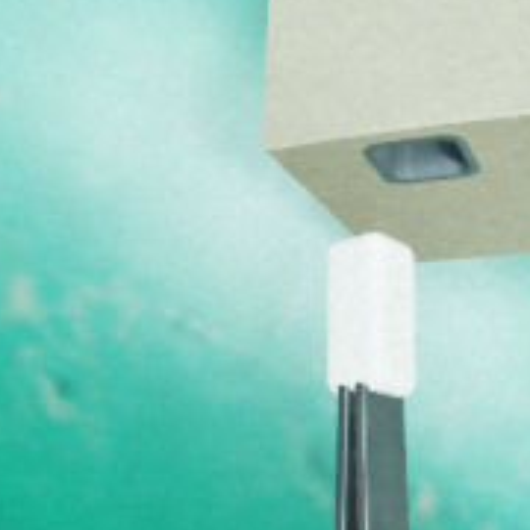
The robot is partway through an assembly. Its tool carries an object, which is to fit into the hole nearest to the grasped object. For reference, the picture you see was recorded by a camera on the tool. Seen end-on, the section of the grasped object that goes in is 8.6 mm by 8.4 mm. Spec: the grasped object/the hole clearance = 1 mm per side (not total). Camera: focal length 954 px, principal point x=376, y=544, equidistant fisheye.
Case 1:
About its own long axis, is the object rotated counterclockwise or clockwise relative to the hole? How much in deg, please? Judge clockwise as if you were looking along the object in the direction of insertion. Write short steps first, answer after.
Across its leading end, its midline runs from x=343, y=249 to x=398, y=235
Matched to the hole, that would run from x=337, y=246 to x=403, y=239
So it's rolled about 18° counterclockwise
Final answer: counterclockwise, 18°
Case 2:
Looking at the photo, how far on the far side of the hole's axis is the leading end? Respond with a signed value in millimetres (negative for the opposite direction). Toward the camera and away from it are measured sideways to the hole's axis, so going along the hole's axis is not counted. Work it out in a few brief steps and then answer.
Leading end at x=370, y=242, hole at x=422, y=160
Gap along the axis ≈ 11.2 mm
Pushed straight in, it lands at x=370, y=159
Its miss has a component of 1.4 px toward the camera
Scale that way ≈ 3.31 px/mm
Offset = 1.4 / 3.31 = 0.4 mm
Final answer: -0.4
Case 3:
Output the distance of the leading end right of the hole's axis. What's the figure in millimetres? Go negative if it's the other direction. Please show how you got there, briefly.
Leading end at x=370, y=242, hole at x=422, y=160
Gap along the axis ≈ 11.2 mm
Pushed straight in, it lands at x=370, y=159
Its miss has a component of 52.7 px left
Scale that way ≈ 8.09 px/mm
Offset = 52.7 / 8.09 = 6.5 mm
Final answer: -6.5
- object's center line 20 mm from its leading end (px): x=371, y=404
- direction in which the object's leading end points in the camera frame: [-0.01, -1.00, 0.02]
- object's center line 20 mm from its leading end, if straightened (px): x=370, y=404
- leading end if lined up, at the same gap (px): x=424, y=243
